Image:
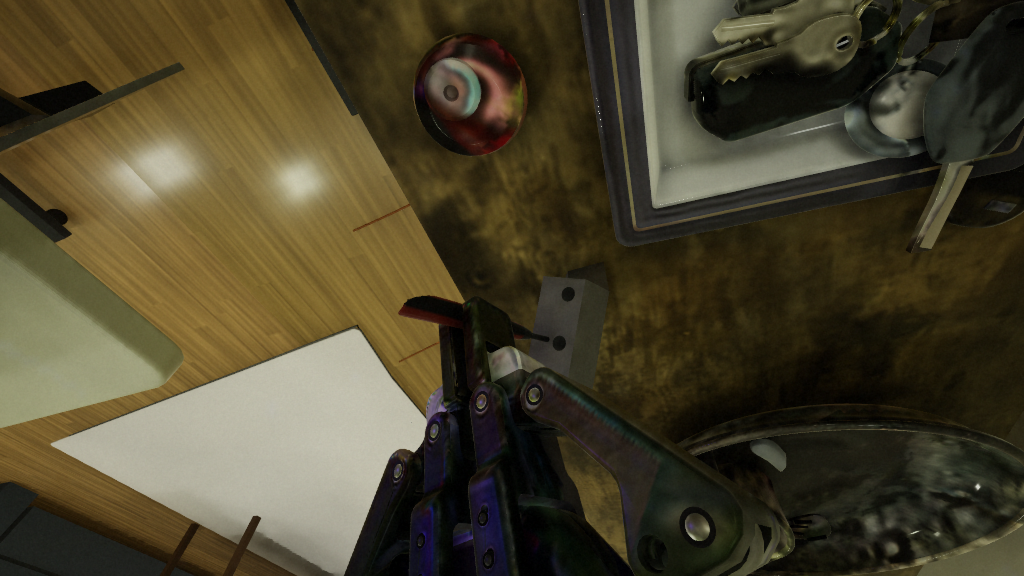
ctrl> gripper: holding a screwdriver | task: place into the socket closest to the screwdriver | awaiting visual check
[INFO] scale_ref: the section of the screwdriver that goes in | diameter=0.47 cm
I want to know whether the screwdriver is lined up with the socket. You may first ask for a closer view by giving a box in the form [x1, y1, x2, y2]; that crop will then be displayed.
[490, 300, 590, 400]
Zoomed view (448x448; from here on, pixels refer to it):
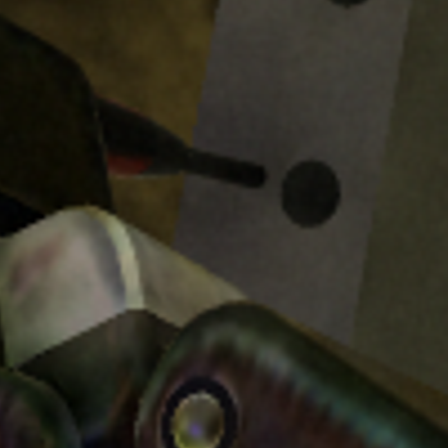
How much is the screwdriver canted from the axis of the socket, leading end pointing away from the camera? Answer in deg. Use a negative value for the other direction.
0
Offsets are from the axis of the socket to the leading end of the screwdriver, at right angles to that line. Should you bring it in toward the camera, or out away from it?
In toward the camera
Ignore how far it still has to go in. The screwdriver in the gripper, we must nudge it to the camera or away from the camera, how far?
To the camera, 7.0 mm.
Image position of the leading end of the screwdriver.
(255, 176)
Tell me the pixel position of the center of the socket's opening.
(309, 193)
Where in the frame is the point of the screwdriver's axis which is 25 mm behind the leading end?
(124, 145)
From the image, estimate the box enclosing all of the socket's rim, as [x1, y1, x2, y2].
[280, 159, 340, 228]
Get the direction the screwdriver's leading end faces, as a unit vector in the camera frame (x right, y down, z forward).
[0.58, 0.22, 0.78]
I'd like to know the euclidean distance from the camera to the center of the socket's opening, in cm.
20.0 cm
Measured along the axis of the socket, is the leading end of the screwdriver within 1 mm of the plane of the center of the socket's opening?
Yes
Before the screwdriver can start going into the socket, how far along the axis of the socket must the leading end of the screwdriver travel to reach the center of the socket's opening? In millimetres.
0.0 mm
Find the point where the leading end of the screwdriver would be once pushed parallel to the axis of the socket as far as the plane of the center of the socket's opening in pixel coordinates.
(255, 176)
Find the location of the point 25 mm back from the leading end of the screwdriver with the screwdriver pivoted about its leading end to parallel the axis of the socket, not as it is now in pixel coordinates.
(122, 148)
